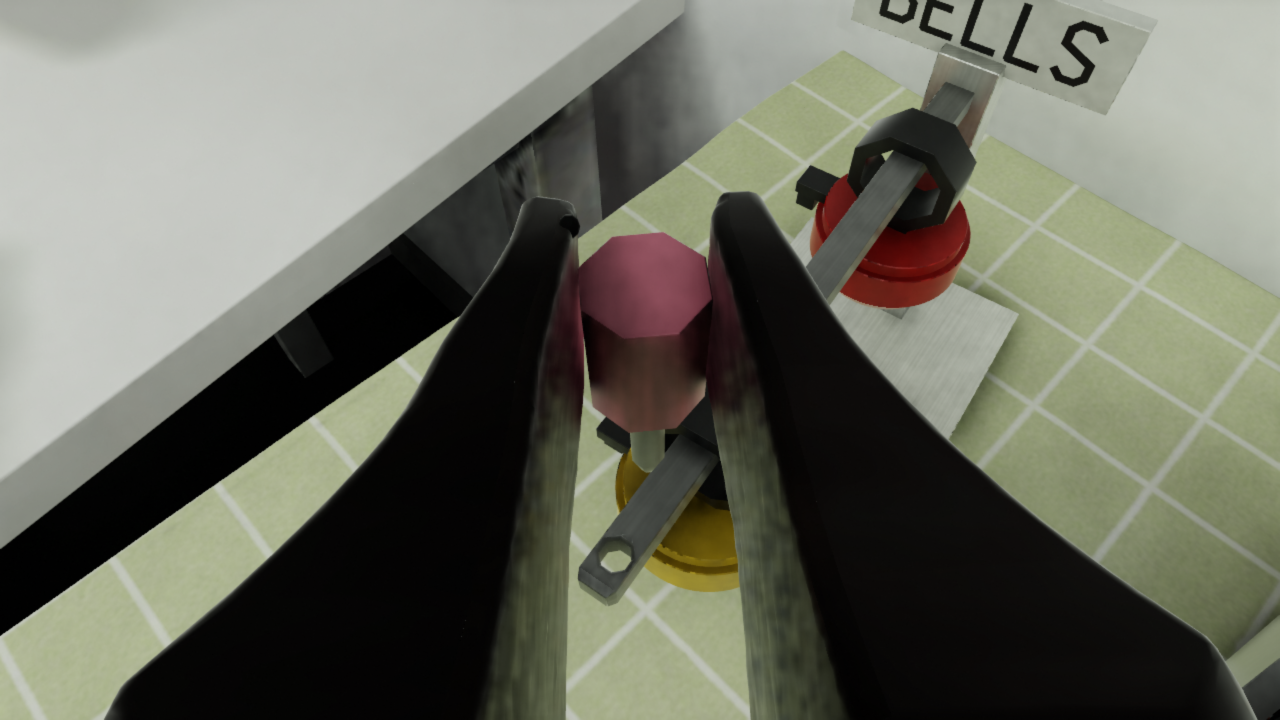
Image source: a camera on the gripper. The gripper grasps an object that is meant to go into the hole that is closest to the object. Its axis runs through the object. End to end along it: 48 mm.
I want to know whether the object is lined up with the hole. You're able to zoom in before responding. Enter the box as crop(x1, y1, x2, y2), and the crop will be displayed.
crop(520, 340, 820, 640)
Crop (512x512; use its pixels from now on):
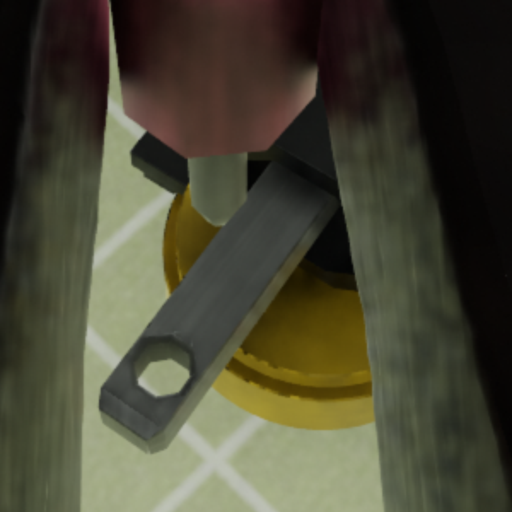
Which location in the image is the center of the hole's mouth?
(162, 366)
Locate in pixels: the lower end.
(218, 216)
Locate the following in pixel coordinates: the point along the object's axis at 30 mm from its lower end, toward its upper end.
(215, 46)
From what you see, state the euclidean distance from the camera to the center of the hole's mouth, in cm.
17.4 cm
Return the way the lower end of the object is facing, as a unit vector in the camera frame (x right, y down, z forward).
[0.02, 0.54, 0.84]
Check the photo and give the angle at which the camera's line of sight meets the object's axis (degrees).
26 degrees
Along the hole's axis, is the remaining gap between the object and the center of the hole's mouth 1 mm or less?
No
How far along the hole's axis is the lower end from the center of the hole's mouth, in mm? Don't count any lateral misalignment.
38 mm
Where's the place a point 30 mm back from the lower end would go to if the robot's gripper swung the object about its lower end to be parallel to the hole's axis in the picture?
(215, 42)
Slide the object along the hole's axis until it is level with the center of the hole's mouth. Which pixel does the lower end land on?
(221, 362)
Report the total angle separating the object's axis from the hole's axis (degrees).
1 degree
